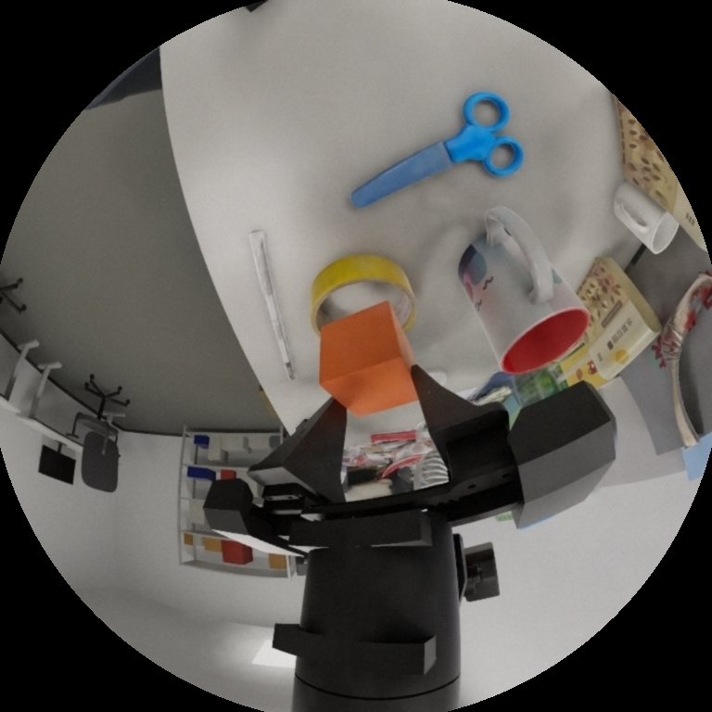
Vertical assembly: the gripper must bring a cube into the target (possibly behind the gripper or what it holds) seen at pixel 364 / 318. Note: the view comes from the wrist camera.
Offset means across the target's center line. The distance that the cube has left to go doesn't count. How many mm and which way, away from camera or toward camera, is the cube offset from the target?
9.5 mm toward the camera.
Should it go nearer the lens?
No
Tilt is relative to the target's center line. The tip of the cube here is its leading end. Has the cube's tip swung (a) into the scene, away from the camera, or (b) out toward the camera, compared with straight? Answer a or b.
a
